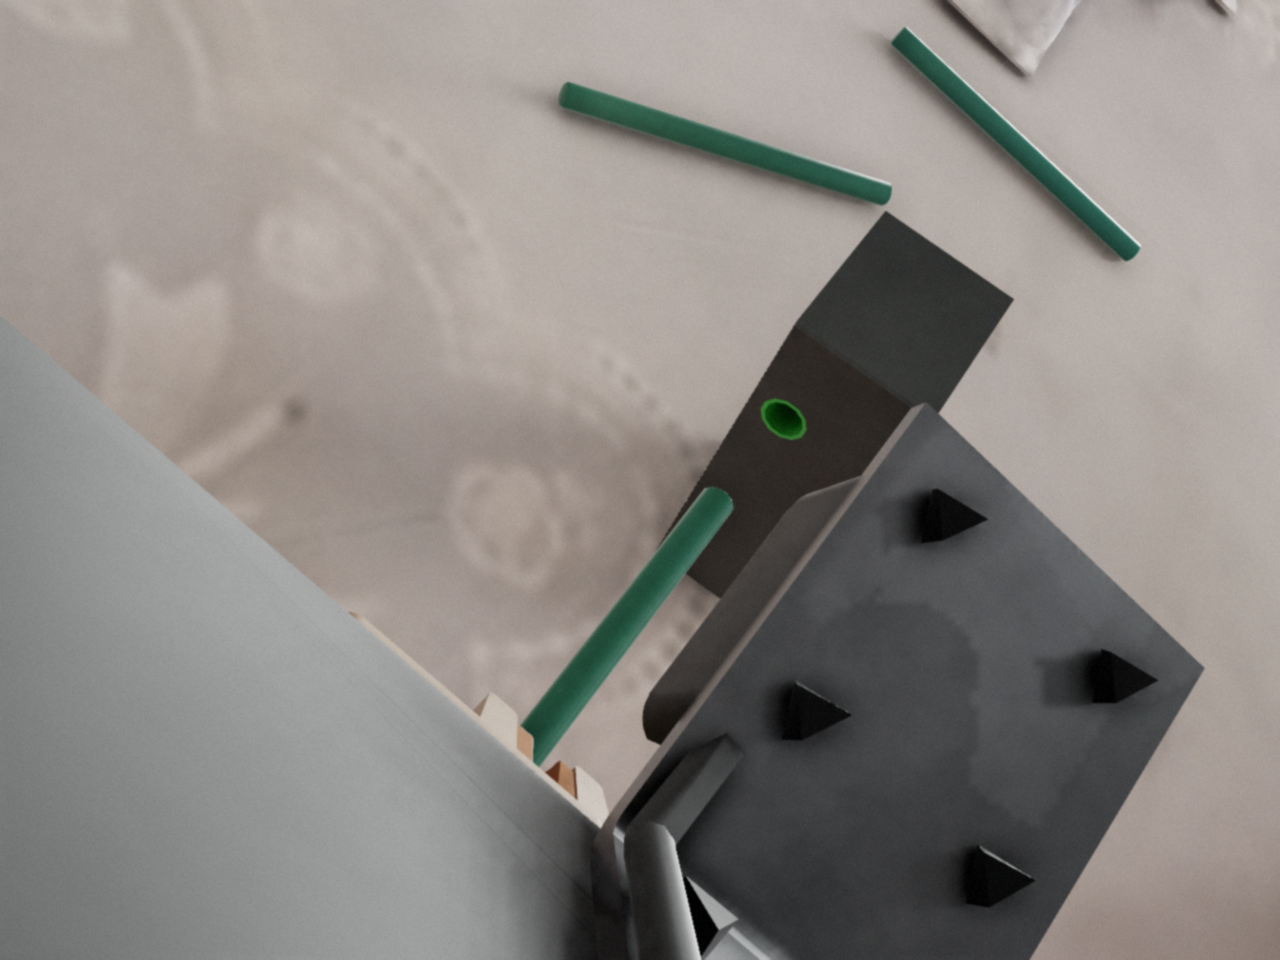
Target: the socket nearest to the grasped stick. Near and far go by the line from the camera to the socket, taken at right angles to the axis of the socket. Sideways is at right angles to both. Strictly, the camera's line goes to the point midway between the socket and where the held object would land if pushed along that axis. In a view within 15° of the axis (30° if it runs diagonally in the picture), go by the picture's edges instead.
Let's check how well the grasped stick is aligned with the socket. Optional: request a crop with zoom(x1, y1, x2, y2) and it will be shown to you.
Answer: zoom(570, 350, 900, 680)
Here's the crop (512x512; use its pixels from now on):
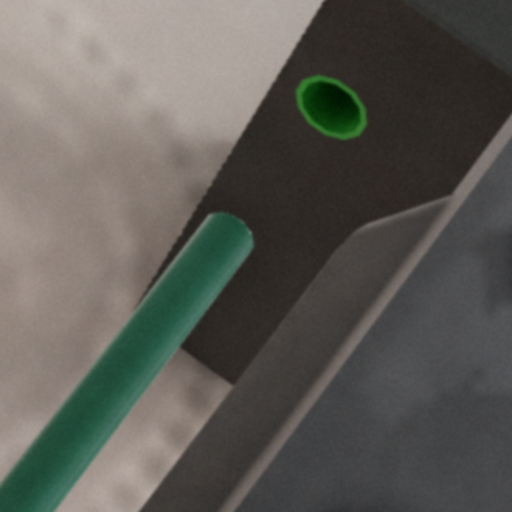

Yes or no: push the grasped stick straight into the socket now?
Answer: No. Shift the grasped stick 2.4 mm towards the camera. Then slide it straight in.
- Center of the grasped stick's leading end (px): (231, 231)
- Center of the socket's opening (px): (331, 107)
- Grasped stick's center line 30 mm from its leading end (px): (54, 461)
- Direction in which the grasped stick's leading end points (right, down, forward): [0.52, -0.63, 0.58]
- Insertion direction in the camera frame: [0.51, -0.62, 0.59]
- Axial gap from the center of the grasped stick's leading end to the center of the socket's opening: 16.9 mm
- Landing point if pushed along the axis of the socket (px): (317, 118)
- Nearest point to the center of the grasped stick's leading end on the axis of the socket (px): (245, 220)
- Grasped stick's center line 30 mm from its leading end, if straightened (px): (56, 460)
